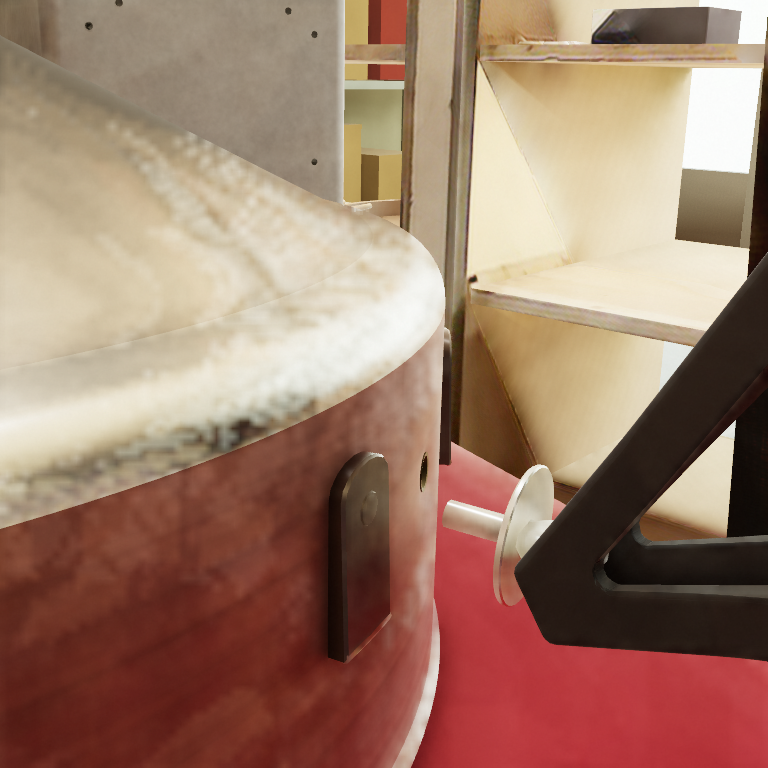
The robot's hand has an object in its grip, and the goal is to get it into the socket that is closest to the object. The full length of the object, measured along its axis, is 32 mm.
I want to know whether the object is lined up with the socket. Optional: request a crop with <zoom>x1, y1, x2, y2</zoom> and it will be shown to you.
<zoom>360, 420, 540, 600</zoom>
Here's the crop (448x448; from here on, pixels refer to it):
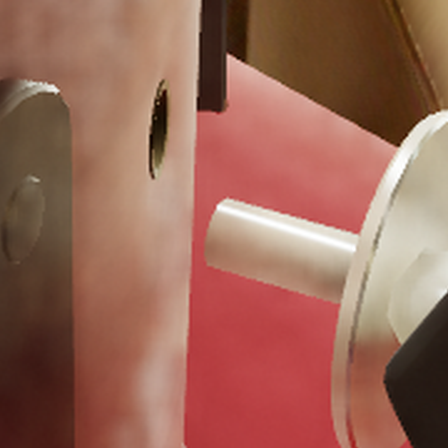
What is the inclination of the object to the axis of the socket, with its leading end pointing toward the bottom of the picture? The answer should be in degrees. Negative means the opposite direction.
-9
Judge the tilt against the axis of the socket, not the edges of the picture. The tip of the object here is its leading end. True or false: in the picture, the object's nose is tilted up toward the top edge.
True
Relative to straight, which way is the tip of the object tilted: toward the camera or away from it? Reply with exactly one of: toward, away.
away
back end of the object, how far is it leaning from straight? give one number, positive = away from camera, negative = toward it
-14°
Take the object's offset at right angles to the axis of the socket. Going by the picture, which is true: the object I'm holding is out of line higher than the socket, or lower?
lower
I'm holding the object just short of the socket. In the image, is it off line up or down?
down
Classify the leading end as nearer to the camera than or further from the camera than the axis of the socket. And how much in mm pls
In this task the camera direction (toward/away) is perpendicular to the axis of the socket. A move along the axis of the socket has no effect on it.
further, 1.6 mm
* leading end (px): (219, 232)
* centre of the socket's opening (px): (162, 129)
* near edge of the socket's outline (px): (156, 128)
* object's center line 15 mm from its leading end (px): (398, 284)
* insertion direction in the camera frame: [-0.98, -0.08, 0.20]
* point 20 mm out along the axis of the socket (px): (419, 155)
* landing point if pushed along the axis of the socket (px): (156, 225)
